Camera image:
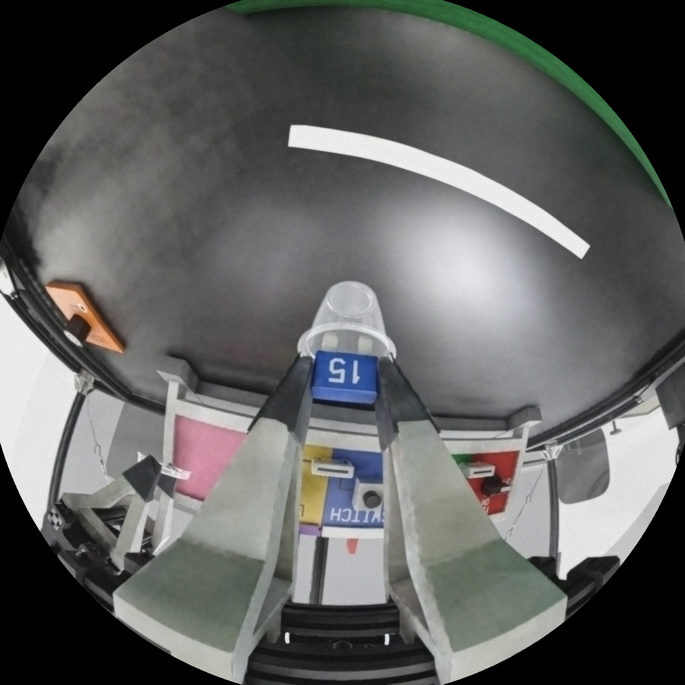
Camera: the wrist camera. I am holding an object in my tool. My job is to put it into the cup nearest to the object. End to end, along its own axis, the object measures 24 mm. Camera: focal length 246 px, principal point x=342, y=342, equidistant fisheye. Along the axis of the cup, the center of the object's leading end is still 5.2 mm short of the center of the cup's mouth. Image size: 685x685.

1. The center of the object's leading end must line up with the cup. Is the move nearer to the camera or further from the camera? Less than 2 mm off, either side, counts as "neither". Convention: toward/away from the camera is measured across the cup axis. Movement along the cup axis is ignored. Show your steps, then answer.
Leading end at x=348, y=333, cup at x=346, y=356
Gap along the axis ≈ 5.2 mm
Pushed straight in, it lands at x=349, y=322
Its miss has a component of 33.9 px nearer to the camera
Scale that way ≈ 1.45 px/mm
Offset = 33.9 / 1.45 = 23.4 mm
So: Further
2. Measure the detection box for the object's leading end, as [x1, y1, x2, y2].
[325, 330, 371, 337]
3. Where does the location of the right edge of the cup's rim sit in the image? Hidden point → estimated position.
x=388, y=360
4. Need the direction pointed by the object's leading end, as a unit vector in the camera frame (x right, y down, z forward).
[0.08, -0.81, 0.58]
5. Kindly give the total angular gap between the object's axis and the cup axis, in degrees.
0°
